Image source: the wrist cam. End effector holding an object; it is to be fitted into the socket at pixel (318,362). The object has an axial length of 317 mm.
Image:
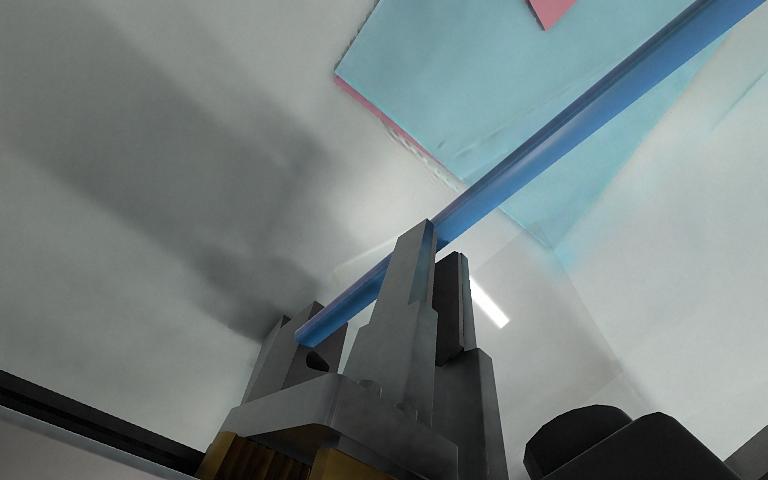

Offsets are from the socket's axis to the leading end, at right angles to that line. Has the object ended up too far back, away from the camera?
No
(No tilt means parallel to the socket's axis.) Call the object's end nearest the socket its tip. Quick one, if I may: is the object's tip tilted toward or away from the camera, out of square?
Toward
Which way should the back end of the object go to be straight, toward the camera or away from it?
Toward the camera, by 5°.
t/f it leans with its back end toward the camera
false
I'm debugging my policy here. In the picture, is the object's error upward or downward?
Upward
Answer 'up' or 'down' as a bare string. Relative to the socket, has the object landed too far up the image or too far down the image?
up
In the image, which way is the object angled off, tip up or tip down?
Tip down
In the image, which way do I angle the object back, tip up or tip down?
Tip up
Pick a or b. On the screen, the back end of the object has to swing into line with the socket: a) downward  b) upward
a
